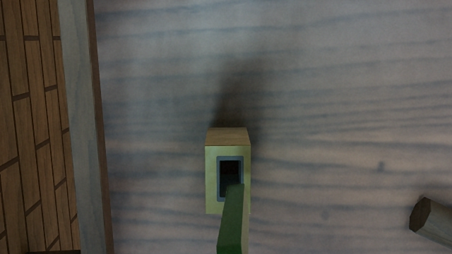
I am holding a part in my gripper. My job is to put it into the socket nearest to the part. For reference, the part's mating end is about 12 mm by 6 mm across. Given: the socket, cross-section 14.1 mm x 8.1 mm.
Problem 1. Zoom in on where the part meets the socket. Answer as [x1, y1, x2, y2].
[150, 120, 280, 250]
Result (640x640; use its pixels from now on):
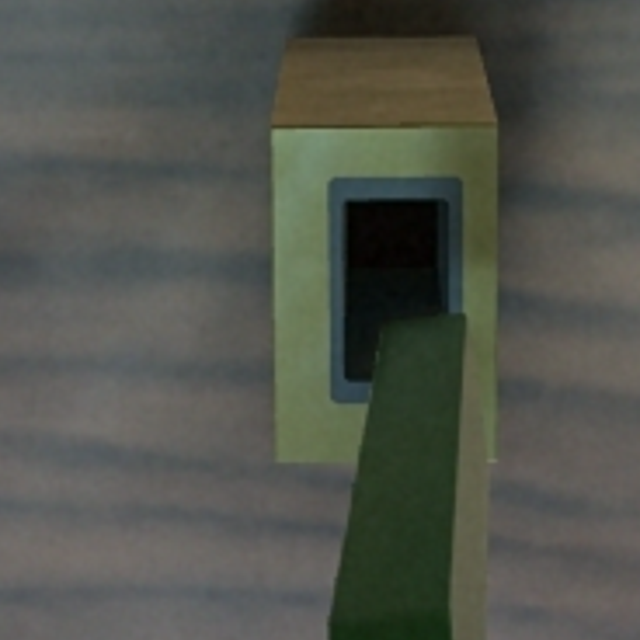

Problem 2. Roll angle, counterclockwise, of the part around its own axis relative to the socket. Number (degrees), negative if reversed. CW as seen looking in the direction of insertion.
7.3

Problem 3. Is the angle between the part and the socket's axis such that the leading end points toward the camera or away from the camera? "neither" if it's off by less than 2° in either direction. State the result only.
neither

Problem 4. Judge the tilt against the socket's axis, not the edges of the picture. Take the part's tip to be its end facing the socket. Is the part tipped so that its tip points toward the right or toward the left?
Its tip points toward the right.

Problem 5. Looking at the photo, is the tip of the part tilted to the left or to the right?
To the right.

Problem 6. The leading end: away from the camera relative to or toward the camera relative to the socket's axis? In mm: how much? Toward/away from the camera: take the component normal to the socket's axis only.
3.9 mm away

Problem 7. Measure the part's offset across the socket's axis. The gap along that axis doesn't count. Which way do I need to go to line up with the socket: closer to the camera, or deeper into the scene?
Closer to the camera.

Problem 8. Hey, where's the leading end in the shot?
(436,390)

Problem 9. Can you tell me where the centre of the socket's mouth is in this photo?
(396,290)

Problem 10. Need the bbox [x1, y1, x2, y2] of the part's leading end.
[384, 317, 487, 464]

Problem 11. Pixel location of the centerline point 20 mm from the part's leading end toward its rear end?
(428,478)

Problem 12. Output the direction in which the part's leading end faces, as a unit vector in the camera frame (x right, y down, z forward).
[0.05, -0.14, 0.99]

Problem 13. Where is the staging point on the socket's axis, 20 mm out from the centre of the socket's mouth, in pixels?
(399,367)

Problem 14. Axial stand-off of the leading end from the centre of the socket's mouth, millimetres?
Unclear from nearly end-on: roughly 0 to 17 mm. A side view would settle it.

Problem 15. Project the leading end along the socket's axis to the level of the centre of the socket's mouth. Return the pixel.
(431,338)

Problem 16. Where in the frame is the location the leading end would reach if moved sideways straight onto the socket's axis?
(398,339)
